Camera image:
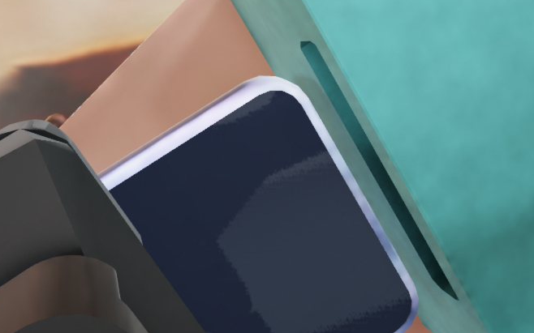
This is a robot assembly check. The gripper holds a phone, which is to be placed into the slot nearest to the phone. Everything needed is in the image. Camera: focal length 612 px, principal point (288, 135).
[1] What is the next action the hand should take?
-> Twist the phone 2° counterclockwise, as seen from its back end. Then slide it straight in.
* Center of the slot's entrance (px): (380, 175)
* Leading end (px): (358, 192)
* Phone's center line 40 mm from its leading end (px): (223, 284)
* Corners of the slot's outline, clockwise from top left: (296, 41), (313, 40), (461, 303), (435, 284)
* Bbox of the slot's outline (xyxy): [296, 40, 461, 303]
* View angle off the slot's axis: 76°
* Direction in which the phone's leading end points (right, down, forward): [0.83, -0.54, 0.15]
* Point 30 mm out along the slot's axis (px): (282, 243)
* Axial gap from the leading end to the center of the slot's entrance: 7.1 mm
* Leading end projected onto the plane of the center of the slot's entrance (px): (381, 176)
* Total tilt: 1°
